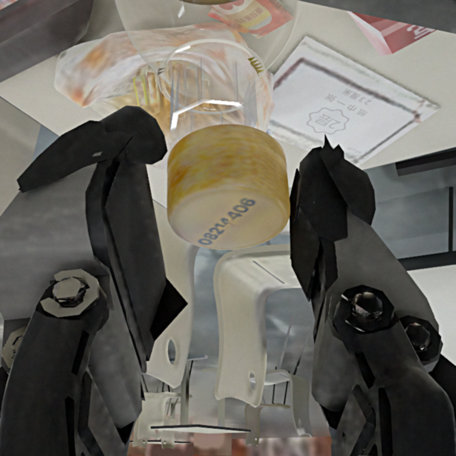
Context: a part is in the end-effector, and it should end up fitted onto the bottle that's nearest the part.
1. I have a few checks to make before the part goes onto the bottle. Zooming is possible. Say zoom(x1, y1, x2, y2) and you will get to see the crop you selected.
zoom(120, 70, 350, 300)
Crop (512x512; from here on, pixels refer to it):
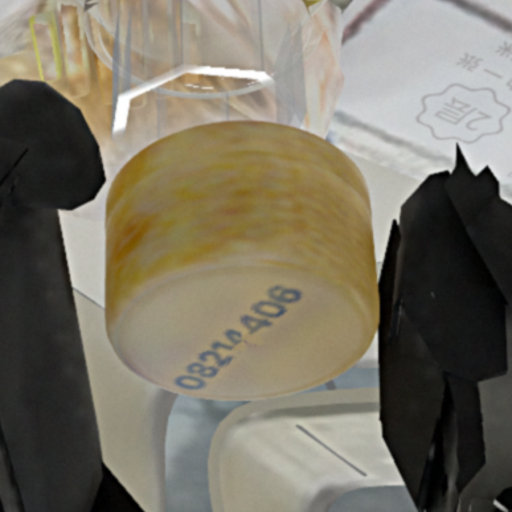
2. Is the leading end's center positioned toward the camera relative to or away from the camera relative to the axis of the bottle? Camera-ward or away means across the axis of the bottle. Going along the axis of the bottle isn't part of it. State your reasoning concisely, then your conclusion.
Leading end at (237, 208), bottle at (208, 126)
Gap along the axis ≈ 14.4 mm
Pushed straight on, it lands at (235, 102)
Its miss has a component of 23.7 px toward the camera
Scale that way ≈ 5.11 px/mm
Offset = 23.7 / 5.11 = 4.6 mm
Final answer: Toward
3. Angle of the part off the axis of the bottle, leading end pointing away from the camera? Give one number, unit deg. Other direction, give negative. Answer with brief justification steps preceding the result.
If it were straight, the part would be seen about 58° from end-on
It's seen about 51° from end-on
Its tail end leans 58 - 51 = 7° toward the camera, so its leading end points away from the camera
Final answer: 7
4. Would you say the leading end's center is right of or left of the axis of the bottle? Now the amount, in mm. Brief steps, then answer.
Leading end at (237, 208), bottle at (208, 126)
Gap along the axis ≈ 14.4 mm
Pushed straight on, it lands at (235, 102)
Its miss has a component of 27.4 px right
Scale that way ≈ 8.48 px/mm
Offset = 27.4 / 8.48 = 3.2 mm
Final answer: Right, 3.2 mm
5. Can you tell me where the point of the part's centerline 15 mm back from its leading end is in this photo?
(242, 322)
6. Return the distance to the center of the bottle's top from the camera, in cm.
14.1 cm
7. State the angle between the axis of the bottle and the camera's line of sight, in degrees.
54°
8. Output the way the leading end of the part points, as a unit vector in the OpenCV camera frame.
[-0.03, -0.85, 0.52]
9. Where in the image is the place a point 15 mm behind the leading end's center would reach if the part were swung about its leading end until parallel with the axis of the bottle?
(241, 330)
